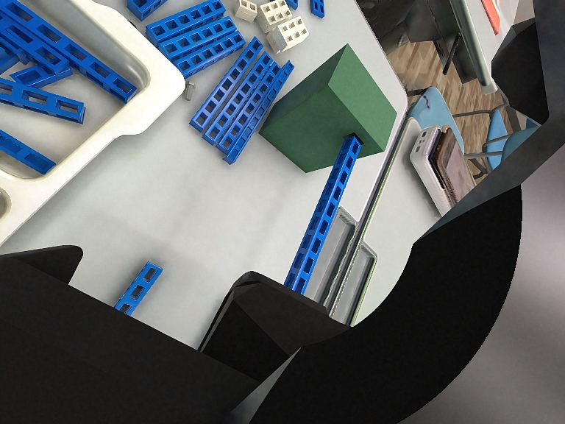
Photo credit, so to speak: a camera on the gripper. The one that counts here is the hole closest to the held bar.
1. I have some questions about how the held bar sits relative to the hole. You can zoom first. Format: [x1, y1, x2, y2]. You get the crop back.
[300, 80, 400, 180]
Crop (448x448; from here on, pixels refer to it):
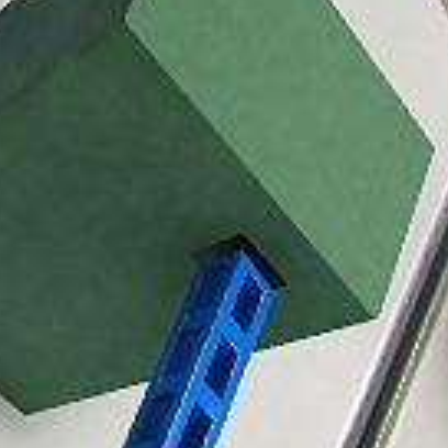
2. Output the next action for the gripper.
Turn the held bar 5.5° counterclockwise, as seen from its tail end. Move the held bar 2.7 mm farther from the camera. Then push it straight in.
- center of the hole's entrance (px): [238, 269]
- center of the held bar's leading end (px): [237, 277]
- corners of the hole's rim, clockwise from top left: [188, 254], [242, 232], [288, 285], [234, 303]
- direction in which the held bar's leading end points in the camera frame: [0.41, -0.86, 0.29]
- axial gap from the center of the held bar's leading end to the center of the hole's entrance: 3.7 mm
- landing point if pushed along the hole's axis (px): [244, 258]
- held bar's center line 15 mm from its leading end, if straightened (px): [205, 358]
